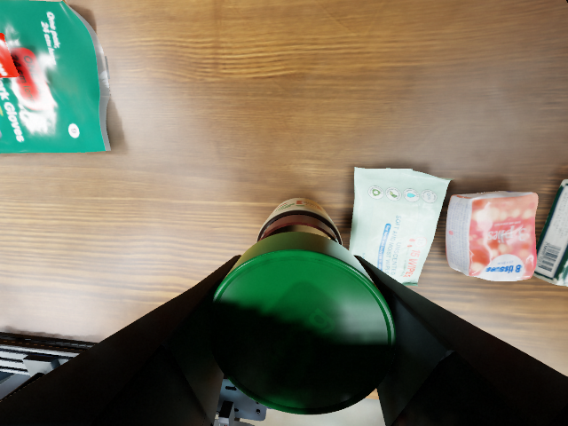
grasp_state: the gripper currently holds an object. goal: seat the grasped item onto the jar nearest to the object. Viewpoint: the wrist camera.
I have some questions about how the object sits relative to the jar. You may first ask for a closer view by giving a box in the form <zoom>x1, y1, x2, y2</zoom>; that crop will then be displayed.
<zoom>200, 180, 420, 400</zoom>
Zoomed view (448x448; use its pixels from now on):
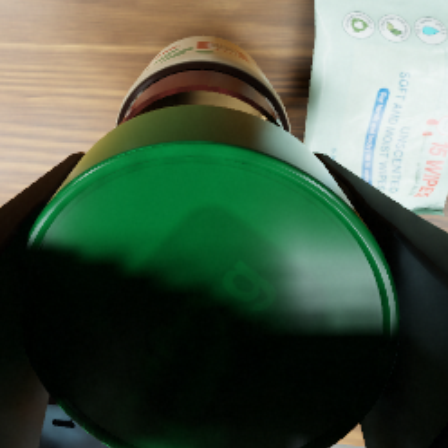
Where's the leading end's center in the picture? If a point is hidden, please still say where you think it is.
(198, 245)
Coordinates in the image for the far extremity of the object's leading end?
(193, 367)
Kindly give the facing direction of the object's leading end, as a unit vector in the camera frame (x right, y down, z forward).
[0.10, -0.16, 0.98]
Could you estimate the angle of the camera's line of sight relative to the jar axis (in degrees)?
31°
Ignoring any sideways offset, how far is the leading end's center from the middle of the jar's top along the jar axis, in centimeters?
2.95 cm
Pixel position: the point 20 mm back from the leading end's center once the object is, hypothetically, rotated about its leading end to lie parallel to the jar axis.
(195, 330)
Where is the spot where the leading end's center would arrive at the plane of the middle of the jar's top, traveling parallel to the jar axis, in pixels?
(201, 176)
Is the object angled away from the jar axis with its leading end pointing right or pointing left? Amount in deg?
0°
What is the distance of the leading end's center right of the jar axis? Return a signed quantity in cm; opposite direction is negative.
0.07
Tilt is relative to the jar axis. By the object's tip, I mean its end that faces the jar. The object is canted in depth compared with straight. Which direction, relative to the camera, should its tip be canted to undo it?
Toward the camera
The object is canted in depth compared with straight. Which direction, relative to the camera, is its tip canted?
Away from the camera
